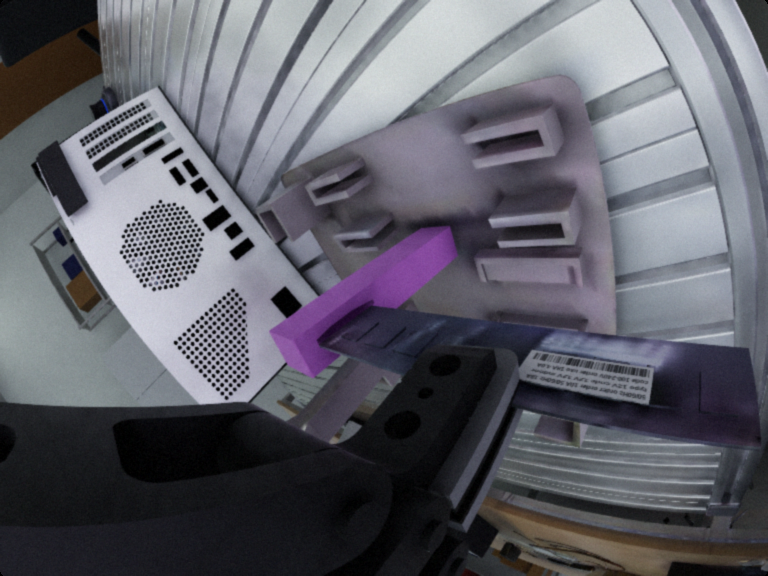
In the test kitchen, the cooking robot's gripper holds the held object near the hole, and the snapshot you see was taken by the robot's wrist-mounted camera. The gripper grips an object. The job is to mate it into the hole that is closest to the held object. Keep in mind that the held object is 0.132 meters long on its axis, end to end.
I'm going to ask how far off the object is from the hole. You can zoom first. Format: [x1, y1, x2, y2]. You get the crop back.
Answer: [240, 170, 610, 540]
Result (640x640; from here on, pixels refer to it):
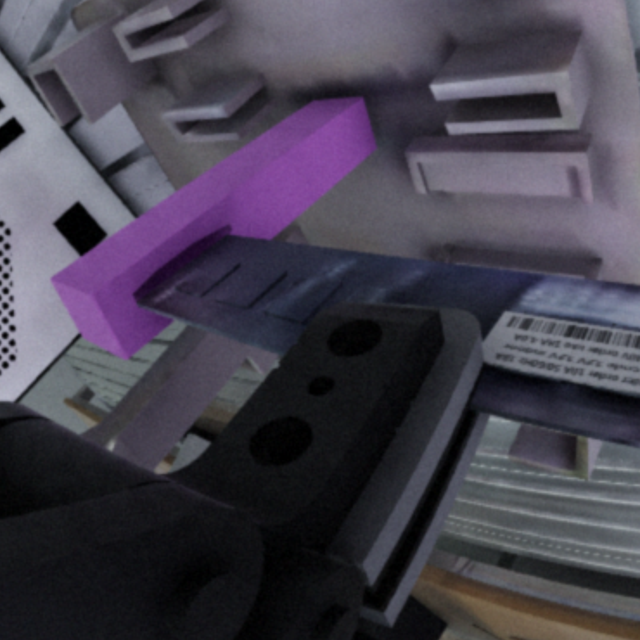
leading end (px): (184, 268)
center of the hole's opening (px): (185, 261)
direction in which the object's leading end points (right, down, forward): [-0.69, -0.06, 0.72]
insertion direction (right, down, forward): [-0.69, -0.05, 0.72]

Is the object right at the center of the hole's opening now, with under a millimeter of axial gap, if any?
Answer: yes
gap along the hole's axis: 0.2 mm

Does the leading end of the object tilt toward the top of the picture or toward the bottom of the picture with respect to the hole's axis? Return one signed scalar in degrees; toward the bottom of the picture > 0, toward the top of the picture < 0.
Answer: -0.3

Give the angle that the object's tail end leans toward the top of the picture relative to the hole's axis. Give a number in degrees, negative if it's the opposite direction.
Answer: -0.3

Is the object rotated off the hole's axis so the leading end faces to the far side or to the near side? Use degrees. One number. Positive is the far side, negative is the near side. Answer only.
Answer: 0.3
